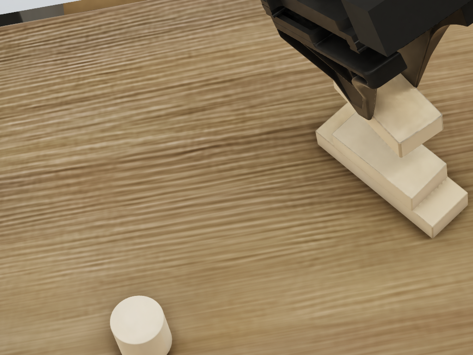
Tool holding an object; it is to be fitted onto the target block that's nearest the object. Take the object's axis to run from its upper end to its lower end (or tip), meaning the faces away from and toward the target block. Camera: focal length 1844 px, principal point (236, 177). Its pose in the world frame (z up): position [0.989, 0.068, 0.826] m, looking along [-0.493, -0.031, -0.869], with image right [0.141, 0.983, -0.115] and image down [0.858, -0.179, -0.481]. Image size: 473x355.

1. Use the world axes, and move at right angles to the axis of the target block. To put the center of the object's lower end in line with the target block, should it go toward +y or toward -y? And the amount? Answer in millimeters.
2.7 mm -y
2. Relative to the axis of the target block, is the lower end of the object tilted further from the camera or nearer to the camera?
Nearer
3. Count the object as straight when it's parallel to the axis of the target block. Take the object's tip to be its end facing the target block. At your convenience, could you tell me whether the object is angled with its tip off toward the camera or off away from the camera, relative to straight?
Toward
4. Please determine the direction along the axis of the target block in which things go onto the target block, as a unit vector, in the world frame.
[0.00, 0.00, -1.00]
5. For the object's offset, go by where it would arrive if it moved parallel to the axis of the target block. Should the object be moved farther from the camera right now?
No
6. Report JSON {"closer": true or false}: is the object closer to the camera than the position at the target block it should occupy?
{"closer": false}
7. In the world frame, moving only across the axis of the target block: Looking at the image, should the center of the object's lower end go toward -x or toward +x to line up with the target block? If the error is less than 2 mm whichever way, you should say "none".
+x
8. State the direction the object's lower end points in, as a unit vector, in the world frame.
[0.05, 0.00, -1.00]
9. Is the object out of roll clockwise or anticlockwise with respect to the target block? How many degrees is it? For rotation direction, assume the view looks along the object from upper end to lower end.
9° clockwise
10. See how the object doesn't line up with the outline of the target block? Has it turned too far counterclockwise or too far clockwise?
clockwise
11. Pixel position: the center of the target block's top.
(388, 148)
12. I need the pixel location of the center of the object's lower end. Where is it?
(388, 108)
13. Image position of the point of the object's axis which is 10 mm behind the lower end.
(387, 97)
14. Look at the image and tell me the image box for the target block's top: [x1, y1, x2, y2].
[330, 100, 448, 199]
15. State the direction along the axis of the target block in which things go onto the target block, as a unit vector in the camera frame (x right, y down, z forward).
[0.11, 0.48, 0.87]
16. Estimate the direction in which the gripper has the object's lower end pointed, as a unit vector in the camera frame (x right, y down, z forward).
[0.12, 0.53, 0.84]
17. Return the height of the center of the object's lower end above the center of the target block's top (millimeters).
25.1
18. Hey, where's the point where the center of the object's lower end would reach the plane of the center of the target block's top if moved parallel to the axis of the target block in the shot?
(390, 131)
